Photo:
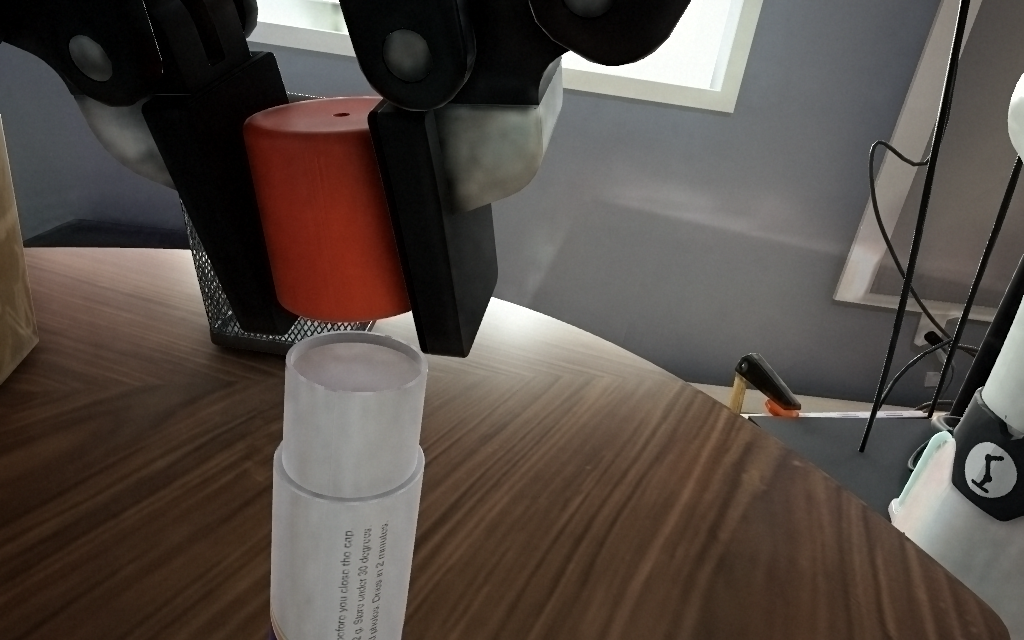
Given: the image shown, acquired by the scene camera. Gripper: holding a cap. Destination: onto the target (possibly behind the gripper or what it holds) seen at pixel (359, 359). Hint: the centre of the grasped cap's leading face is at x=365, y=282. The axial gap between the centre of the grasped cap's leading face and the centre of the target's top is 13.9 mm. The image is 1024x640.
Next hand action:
Tilt the cap's rear end 11° right and 5° to the far side, pivoting on its leading end. Then slide it straight on.
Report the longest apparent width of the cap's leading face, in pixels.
174
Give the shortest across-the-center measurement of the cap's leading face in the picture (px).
72
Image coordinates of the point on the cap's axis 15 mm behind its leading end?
x=352, y=190
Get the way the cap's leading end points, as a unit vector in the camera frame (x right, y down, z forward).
[0.02, 0.87, 0.49]
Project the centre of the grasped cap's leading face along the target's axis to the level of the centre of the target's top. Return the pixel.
x=359, y=360
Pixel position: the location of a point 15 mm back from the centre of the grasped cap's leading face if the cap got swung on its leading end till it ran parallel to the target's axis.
x=372, y=188
